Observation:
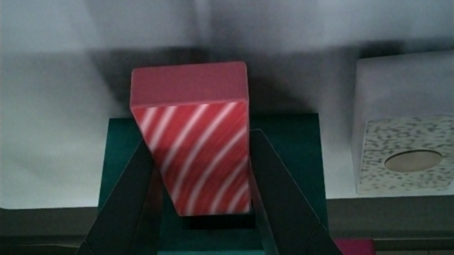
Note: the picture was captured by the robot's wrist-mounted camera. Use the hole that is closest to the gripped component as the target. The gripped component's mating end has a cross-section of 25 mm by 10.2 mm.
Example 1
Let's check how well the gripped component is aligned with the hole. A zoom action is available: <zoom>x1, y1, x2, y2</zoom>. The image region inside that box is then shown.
<zoom>90, 25, 320, 255</zoom>
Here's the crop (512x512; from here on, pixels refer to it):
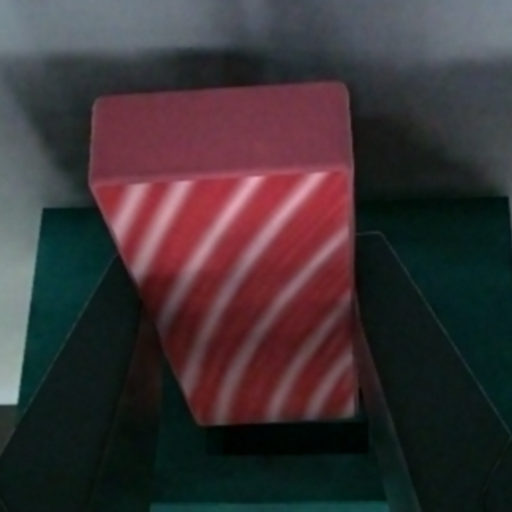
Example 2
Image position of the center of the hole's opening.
(287, 421)
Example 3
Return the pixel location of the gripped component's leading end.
(276, 391)
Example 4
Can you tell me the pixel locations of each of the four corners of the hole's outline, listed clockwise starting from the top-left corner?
(208, 389), (367, 387), (369, 453), (205, 455)
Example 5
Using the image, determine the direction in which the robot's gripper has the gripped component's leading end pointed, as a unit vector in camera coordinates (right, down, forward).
[0.05, 0.47, 0.88]
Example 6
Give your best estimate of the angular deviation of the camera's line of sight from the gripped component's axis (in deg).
19.7°
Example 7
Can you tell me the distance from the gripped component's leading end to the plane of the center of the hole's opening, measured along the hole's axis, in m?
0.0058 m
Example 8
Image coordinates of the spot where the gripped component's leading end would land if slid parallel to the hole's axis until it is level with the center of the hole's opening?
(279, 403)
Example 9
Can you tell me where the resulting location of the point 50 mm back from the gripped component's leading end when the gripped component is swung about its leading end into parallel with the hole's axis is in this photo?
(237, 255)
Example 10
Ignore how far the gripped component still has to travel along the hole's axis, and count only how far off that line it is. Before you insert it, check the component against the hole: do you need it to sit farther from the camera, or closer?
Closer
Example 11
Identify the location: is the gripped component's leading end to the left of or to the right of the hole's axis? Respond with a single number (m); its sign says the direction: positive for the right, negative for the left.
-0.0004
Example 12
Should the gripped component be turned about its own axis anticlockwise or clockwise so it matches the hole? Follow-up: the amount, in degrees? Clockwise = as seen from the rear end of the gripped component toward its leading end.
Clockwise, 2.9°
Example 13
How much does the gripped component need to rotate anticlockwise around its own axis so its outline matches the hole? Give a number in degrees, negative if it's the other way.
-2.9
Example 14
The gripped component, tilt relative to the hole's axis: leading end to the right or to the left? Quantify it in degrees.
Left, 1.2°
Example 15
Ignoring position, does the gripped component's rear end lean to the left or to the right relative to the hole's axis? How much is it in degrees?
Right, 1.2°
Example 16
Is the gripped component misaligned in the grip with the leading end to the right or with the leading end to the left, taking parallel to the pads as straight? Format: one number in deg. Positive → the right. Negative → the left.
0.6
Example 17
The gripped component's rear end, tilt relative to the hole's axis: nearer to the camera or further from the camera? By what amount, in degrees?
Further, 0.9°
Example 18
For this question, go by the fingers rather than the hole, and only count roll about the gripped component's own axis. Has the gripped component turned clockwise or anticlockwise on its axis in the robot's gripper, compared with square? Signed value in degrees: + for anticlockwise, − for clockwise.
-1.3
